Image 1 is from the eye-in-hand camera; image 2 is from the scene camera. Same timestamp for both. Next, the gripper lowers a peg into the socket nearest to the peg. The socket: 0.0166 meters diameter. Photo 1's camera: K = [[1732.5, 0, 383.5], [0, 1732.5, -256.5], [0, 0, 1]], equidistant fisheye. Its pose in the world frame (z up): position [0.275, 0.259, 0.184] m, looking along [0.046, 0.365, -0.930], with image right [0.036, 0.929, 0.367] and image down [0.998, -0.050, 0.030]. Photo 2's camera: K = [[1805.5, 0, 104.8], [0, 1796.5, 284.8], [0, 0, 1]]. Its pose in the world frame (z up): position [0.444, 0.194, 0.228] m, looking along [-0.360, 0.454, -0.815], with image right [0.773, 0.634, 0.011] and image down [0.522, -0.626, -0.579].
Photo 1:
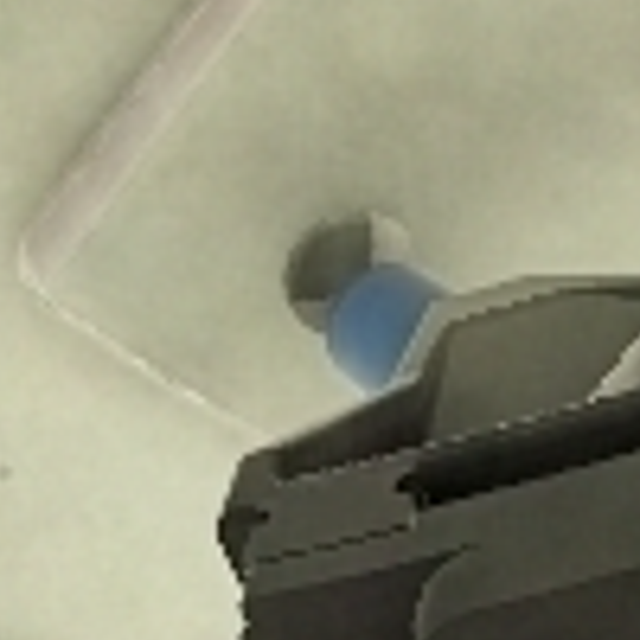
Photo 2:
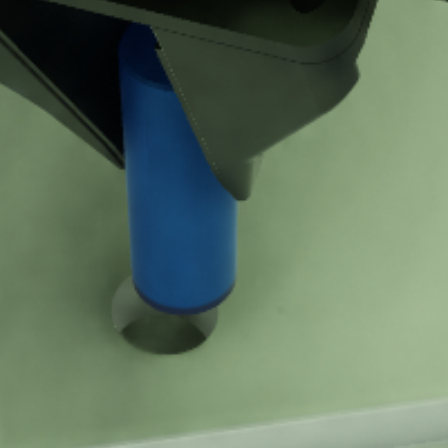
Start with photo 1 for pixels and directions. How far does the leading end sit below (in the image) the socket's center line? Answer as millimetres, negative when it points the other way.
3
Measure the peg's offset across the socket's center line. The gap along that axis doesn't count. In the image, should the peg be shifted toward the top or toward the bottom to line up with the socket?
Toward the top
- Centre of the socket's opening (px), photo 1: [349, 274]
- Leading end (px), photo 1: [387, 326]
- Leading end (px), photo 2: [184, 275]
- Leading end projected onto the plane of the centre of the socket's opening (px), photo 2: [180, 317]
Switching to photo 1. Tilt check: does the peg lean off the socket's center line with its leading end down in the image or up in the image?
Down
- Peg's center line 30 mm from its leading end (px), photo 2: [179, 143]
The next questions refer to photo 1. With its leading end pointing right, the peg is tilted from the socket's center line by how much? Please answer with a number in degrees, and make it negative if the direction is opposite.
0
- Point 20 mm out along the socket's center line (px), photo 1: [411, 327]
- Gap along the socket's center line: 12 mm
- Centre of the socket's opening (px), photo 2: [164, 309]
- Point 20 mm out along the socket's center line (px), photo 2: [169, 234]
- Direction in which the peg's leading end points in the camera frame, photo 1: [-0.36, 0.05, 0.93]
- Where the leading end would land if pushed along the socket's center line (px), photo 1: [353, 295]
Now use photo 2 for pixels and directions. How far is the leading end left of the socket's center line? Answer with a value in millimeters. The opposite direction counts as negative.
-3
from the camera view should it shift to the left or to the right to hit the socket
to the left
